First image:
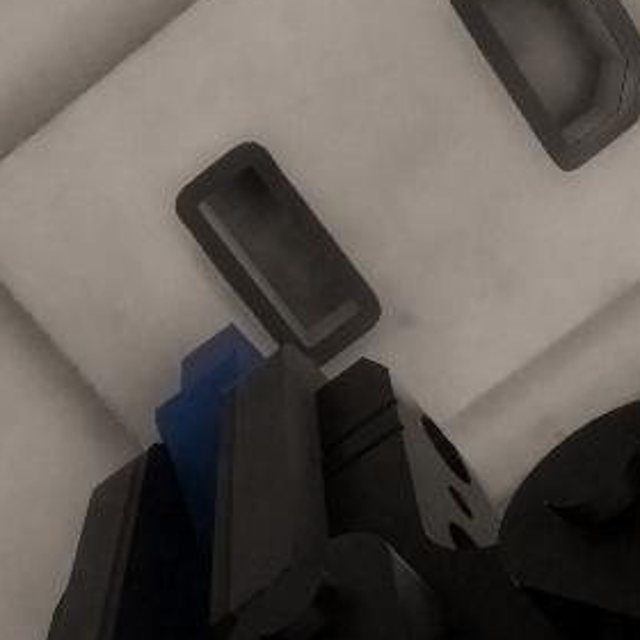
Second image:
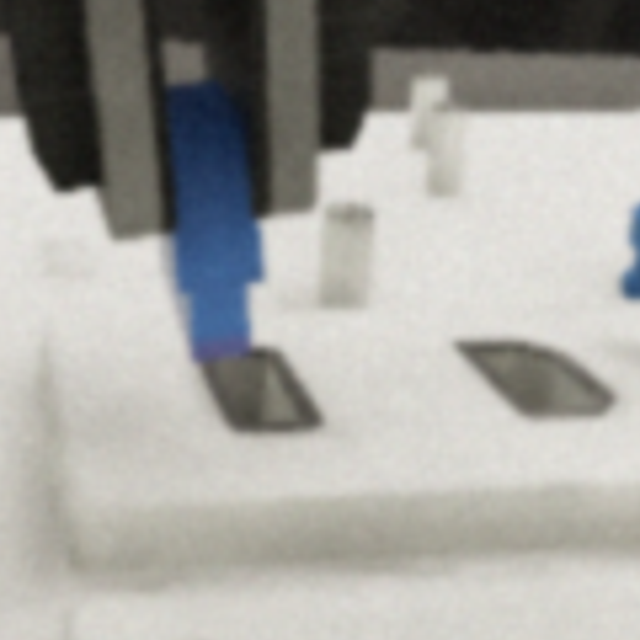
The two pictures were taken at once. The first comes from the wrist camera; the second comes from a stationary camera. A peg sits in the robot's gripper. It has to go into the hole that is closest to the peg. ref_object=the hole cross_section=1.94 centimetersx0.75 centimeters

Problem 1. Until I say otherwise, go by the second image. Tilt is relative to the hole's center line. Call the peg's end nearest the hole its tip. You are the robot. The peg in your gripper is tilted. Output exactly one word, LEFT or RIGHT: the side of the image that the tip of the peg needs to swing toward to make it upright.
LEFT

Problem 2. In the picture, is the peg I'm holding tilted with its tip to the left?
No

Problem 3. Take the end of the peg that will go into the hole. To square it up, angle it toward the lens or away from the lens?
Toward the lens

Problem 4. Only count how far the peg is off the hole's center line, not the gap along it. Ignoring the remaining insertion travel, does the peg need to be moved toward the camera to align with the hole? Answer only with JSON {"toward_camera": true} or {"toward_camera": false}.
{"toward_camera": false}

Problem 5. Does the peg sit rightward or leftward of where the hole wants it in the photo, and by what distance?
Leftward, 6.5 mm

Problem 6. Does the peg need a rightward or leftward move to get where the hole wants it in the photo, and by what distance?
Rightward, 6.5 mm

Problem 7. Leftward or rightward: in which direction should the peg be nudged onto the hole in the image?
Rightward
